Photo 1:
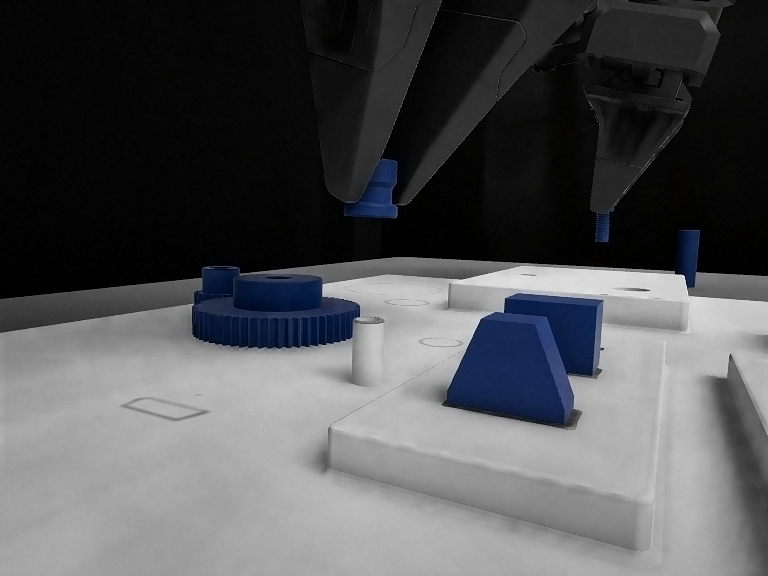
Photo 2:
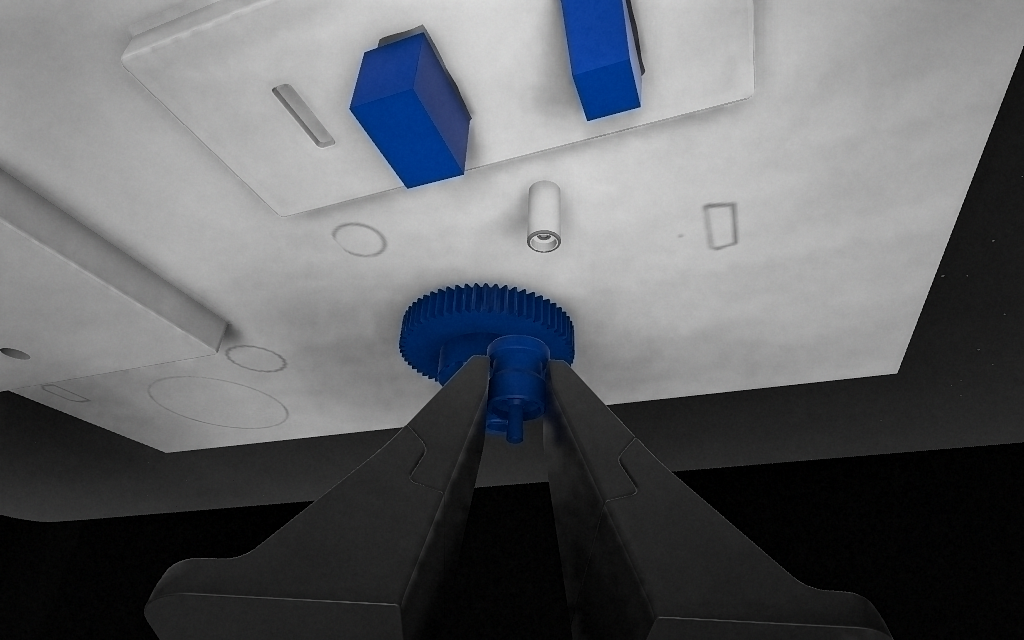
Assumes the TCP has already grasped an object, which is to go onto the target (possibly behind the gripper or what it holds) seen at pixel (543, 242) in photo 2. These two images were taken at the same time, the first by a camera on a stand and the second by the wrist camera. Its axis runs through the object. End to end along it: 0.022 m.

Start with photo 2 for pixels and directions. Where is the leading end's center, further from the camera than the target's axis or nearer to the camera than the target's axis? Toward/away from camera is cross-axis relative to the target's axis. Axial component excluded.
Further
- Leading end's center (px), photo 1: [370, 217]
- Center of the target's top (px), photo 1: [368, 319]
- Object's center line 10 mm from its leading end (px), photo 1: [371, 179]
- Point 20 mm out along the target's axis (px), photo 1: [370, 242]
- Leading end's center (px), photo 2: [518, 349]
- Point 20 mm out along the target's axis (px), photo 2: [543, 311]
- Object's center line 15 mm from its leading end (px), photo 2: [516, 409]
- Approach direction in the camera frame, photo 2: [0.04, -0.85, 0.52]
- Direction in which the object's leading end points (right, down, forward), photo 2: [0.04, -0.84, 0.54]
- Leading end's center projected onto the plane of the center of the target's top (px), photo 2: [521, 258]
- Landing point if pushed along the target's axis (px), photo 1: [368, 313]
